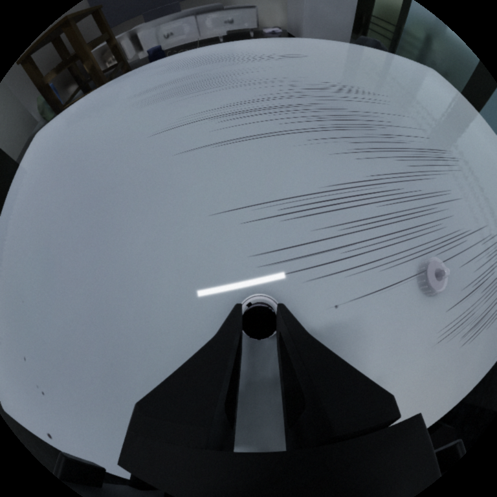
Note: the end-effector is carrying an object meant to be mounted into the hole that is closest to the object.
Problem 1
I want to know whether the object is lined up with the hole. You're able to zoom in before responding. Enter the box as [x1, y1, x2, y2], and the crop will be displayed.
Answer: [210, 270, 310, 370]
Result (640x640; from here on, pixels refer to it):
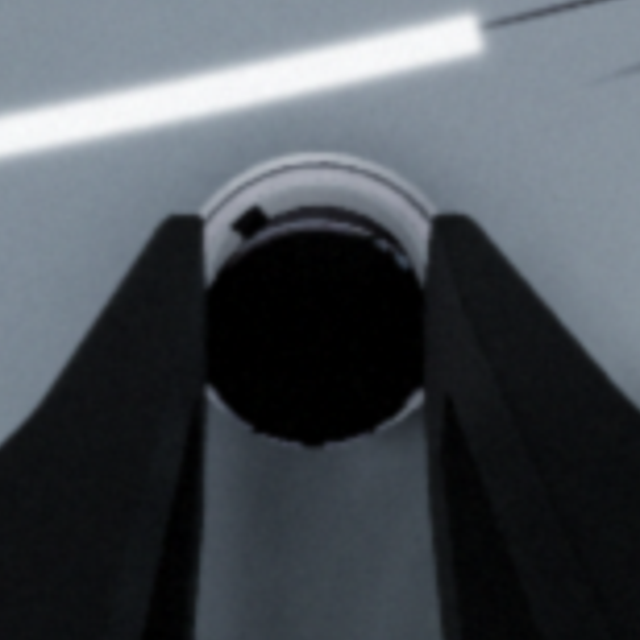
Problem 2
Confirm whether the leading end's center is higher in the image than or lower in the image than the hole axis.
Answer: Lower
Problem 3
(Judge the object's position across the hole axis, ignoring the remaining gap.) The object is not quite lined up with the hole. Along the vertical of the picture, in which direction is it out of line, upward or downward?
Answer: Downward
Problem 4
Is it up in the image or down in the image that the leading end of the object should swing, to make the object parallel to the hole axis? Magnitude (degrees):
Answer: Unclear from this view: somewhere between 3.0° down and 33.0° down. I'd look again from closer, or from another side.
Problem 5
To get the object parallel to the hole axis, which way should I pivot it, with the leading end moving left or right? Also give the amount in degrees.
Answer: Hard to tell from this view: probably between 5.0° left and 24.0° right. A closer look or another angle would help.
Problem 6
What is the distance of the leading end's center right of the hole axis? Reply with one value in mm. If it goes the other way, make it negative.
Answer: 0
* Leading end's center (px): (314, 330)
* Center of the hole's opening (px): (317, 299)
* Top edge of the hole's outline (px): (316, 183)
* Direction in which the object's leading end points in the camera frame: [0.02, 0.10, 0.99]
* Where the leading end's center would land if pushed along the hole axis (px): (316, 324)
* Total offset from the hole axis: 2 mm
